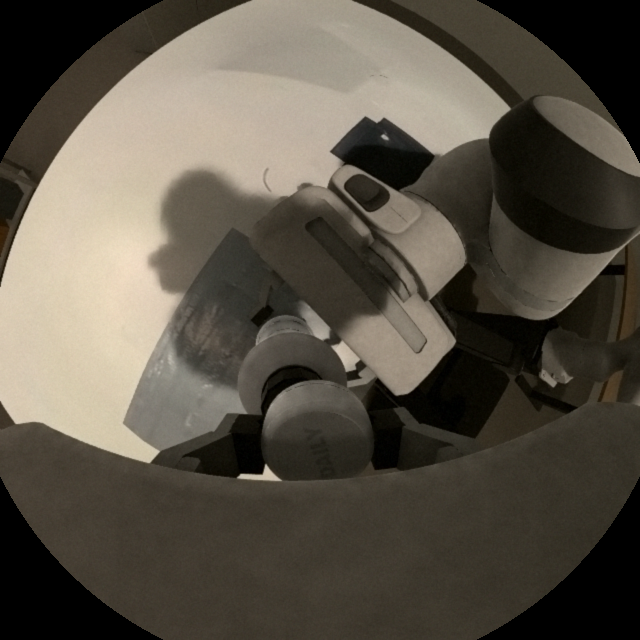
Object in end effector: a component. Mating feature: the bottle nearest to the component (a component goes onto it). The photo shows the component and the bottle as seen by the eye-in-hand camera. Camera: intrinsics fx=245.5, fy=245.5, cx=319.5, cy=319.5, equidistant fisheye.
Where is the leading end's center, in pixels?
(316, 426)
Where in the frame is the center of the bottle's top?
(297, 411)
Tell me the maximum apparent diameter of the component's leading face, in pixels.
101 px
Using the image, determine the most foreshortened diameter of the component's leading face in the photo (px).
85 px
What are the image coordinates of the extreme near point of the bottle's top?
(289, 377)
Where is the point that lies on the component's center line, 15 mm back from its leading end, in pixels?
(317, 447)
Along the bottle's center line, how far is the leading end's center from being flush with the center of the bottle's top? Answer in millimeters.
20.3 mm
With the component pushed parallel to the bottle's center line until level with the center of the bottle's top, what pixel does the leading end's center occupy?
(310, 405)
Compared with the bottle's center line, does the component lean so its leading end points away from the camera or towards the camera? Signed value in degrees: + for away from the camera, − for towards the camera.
1
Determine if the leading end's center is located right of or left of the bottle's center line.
Right
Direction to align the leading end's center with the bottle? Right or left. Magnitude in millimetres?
Left, 6.4 mm
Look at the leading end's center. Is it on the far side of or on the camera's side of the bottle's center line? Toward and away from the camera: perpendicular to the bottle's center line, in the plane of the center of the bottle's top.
Camera's side
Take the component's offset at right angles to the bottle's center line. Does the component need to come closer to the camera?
No.
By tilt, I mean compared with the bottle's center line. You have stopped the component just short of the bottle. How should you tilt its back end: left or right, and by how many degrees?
Right, 7°
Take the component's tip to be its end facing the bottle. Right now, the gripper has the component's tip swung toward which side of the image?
Right
